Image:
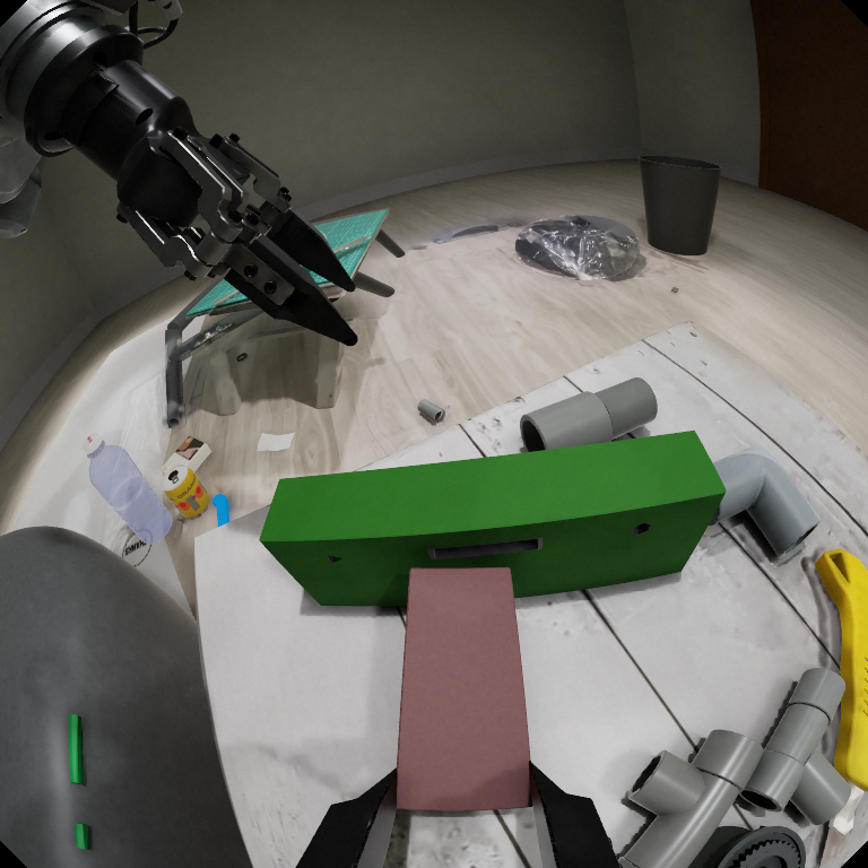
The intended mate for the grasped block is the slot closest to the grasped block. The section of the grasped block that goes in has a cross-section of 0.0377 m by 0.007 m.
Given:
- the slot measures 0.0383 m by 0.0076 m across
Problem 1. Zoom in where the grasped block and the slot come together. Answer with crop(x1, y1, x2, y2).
crop(220, 458, 630, 868)
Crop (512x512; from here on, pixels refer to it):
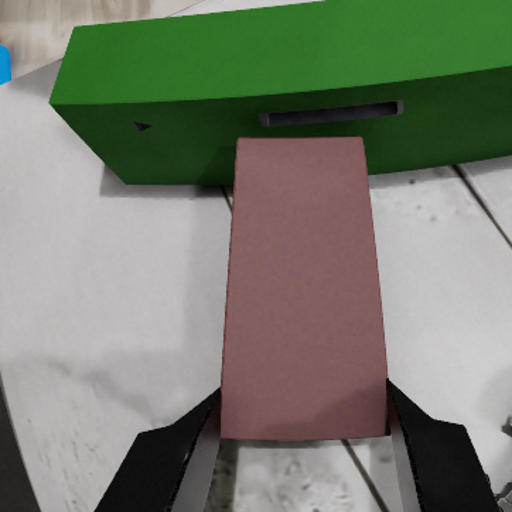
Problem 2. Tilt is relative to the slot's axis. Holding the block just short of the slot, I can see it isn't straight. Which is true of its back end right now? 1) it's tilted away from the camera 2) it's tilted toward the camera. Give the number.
1
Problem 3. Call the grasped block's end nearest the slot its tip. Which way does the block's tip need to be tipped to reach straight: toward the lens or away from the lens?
Away from the lens, by 4.3°.
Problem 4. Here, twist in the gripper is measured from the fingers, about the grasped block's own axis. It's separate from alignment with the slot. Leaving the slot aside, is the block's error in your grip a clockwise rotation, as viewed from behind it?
Yes
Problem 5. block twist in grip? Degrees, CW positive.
+7.4°
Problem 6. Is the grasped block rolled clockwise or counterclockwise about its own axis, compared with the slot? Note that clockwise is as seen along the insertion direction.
Clockwise
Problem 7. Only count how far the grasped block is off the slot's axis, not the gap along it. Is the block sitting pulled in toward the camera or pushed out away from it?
Pushed out away from the camera, 5 mm.
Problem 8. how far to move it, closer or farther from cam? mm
closer, 5 mm
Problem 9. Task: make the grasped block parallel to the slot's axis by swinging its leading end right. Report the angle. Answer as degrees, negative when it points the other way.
0.8
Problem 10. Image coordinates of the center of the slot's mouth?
(331, 114)
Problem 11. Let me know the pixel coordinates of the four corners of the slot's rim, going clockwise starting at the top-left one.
(263, 113), (397, 100), (397, 114), (268, 126)
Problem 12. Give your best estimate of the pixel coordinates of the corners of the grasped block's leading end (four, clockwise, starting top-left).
(237, 135), (363, 135), (359, 145), (237, 145)
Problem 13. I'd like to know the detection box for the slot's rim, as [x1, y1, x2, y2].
[263, 100, 397, 126]
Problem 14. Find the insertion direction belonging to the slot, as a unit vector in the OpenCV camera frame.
[0.03, -0.69, 0.73]
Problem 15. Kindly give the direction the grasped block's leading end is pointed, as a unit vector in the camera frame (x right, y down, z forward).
[0.01, -0.74, 0.68]
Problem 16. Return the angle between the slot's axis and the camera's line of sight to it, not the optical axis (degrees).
59.6°
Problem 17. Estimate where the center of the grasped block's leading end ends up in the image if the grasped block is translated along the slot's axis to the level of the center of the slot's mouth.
(299, 124)
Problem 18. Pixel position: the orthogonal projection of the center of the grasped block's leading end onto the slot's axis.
(332, 132)
